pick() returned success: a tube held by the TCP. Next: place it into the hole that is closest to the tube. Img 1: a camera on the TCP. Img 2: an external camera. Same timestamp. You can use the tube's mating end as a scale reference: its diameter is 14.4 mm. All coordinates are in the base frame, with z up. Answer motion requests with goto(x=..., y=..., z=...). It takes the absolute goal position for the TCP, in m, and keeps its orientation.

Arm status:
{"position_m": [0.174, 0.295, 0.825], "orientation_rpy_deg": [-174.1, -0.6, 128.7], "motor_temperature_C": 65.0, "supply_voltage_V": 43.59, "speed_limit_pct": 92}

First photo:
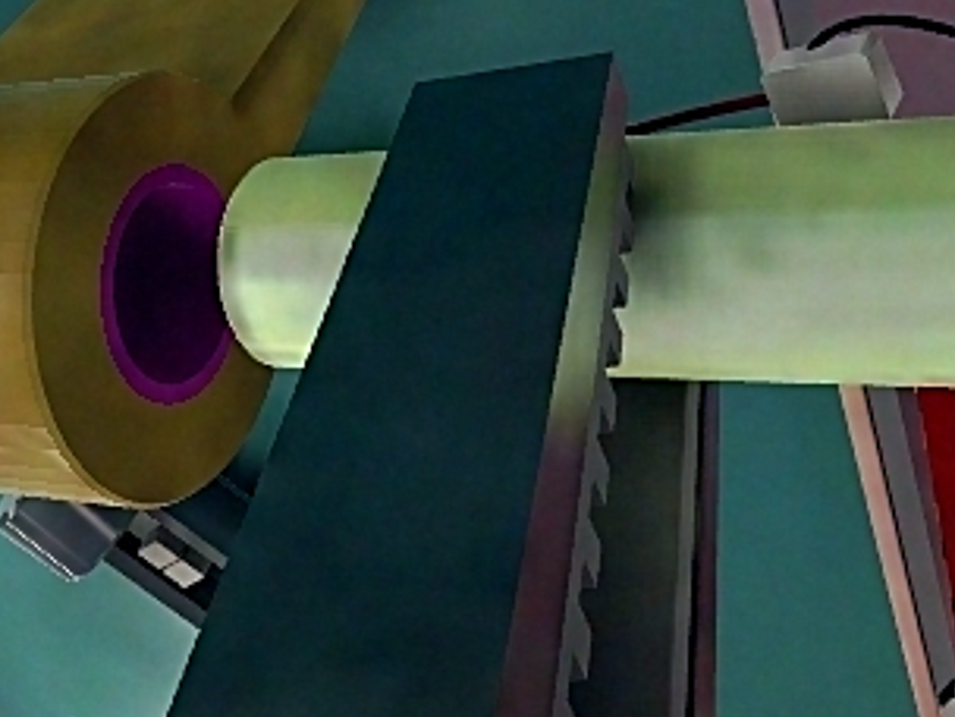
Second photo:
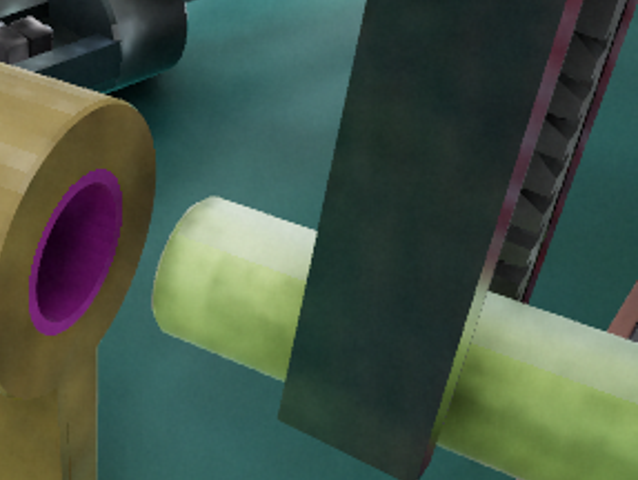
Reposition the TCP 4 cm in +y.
goto(x=0.174, y=0.335, z=0.825)
